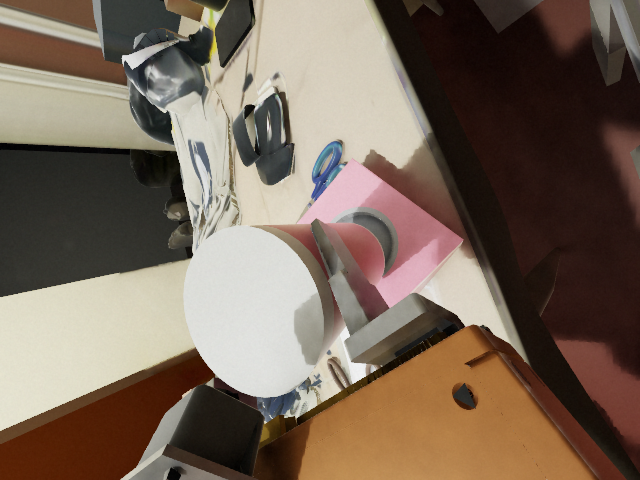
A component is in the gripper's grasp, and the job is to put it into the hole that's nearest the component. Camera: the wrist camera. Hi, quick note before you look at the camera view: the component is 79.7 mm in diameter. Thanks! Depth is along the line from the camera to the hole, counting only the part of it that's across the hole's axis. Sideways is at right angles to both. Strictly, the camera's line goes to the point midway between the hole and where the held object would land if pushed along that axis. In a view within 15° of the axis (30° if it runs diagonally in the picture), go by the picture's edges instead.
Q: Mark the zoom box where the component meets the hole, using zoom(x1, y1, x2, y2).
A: zoom(210, 110, 460, 360)
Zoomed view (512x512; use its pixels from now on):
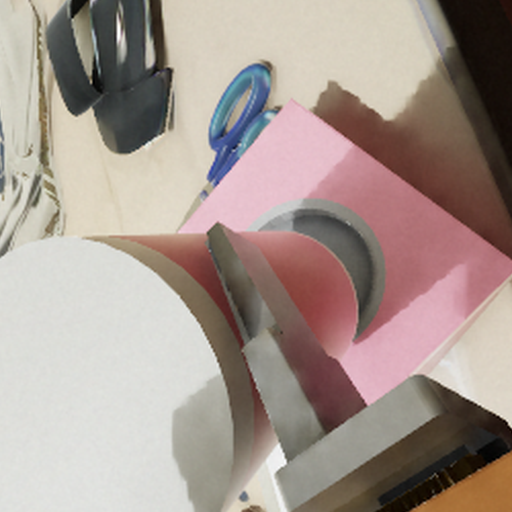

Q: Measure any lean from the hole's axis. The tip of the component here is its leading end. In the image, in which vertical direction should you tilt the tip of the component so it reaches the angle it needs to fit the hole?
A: Down

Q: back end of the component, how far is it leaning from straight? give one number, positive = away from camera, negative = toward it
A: -7°

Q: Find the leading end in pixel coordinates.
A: (279, 307)

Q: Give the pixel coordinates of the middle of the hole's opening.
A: (301, 276)

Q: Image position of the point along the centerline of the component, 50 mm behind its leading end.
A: (244, 325)

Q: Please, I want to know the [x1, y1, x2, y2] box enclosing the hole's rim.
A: [237, 208, 373, 346]

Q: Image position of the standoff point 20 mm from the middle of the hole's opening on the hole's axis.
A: (291, 270)

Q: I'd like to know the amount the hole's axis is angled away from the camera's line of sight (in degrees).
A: 19°

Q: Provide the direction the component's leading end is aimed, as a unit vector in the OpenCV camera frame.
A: [0.39, -0.07, 0.92]

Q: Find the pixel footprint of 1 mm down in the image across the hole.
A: 1.7

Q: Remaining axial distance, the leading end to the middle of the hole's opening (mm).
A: Can't tell exactly from this far: about 15 to 46 mm. A closer look would help.

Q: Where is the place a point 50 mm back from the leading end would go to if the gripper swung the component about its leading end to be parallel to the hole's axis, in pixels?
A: (241, 295)
